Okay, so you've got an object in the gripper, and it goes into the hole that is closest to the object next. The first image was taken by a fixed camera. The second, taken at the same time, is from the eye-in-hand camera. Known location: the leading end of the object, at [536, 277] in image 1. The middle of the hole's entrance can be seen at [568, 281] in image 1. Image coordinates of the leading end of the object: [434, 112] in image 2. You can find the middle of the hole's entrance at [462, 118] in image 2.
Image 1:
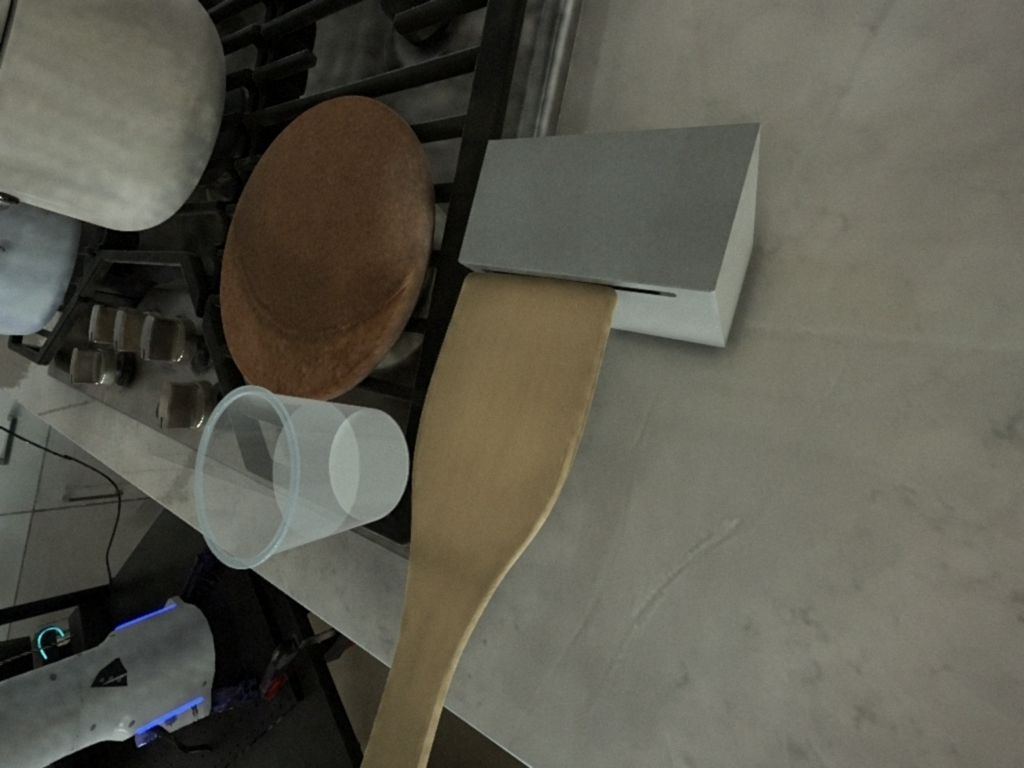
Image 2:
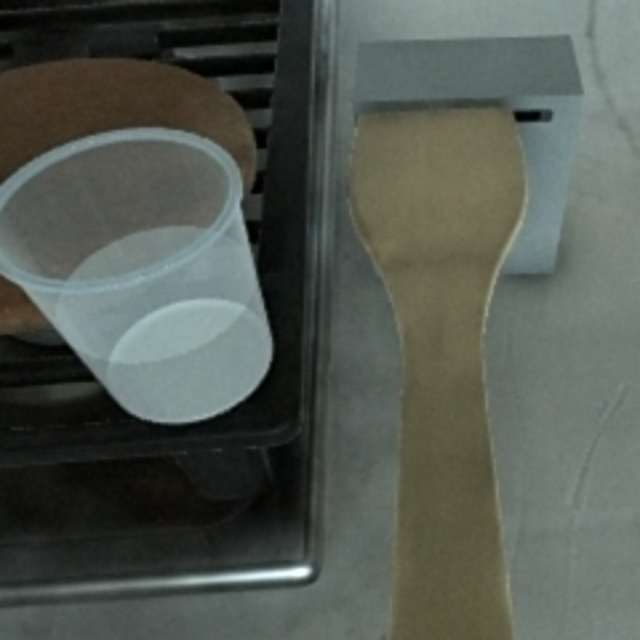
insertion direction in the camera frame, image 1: [0.25, -0.97, -0.03]
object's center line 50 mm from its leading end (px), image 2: [437, 181]
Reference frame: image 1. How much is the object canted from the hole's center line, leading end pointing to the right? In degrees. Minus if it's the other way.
1
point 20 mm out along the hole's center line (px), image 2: [463, 147]
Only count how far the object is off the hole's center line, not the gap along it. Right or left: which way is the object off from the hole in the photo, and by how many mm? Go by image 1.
Left, 11 mm
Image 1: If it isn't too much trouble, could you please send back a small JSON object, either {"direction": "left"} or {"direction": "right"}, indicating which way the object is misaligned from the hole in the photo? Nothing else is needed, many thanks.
{"direction": "left"}
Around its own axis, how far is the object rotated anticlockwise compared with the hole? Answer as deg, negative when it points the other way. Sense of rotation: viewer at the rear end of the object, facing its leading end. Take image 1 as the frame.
1
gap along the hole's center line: 1 mm
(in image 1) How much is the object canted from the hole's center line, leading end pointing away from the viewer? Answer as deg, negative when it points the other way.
4
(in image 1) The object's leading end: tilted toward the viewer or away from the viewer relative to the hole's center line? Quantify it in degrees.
away, 4°
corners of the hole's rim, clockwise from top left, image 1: [490, 270], [659, 291], [661, 295], [496, 274]
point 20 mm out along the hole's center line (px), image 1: [553, 339]
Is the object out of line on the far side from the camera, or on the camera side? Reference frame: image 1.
On the far side from the camera, 2 mm.
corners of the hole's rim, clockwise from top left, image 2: [383, 115], [541, 110], [540, 121], [384, 125]
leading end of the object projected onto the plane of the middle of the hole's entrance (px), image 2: [434, 111]
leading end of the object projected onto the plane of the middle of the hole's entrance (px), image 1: [537, 275]
